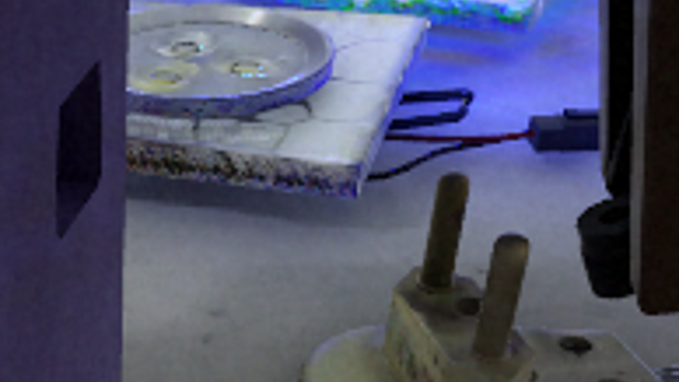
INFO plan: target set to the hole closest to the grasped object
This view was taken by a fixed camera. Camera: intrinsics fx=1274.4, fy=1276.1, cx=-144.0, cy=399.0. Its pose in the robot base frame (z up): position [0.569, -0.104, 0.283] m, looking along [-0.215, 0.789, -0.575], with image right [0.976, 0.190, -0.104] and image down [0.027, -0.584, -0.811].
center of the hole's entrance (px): [80, 148]
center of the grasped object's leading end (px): [581, 256]
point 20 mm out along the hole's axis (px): [358, 176]
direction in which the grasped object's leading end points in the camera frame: [-0.82, 0.24, 0.52]
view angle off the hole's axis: 73.8°
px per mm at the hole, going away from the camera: 3.7
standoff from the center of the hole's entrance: 34.8 mm
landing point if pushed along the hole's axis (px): [89, 200]

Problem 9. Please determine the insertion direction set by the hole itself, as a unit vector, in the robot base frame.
[-0.97, 0.26, 0.00]

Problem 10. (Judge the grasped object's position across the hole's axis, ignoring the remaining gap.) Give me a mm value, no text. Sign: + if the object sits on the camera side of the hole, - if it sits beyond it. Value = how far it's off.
-4.5

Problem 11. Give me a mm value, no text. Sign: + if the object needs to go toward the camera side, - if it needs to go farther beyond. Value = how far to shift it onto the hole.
4.5

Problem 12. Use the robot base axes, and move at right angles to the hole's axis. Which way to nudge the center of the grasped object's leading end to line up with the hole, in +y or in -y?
-y

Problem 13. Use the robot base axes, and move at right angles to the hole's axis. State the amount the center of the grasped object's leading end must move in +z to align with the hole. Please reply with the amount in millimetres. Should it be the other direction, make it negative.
5.5

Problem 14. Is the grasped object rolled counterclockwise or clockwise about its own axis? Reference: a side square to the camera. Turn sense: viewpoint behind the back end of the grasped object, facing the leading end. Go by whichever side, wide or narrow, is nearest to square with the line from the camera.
counterclockwise

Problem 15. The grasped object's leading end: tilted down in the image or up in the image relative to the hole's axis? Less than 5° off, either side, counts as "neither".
down

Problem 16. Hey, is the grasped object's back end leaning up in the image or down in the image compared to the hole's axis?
up
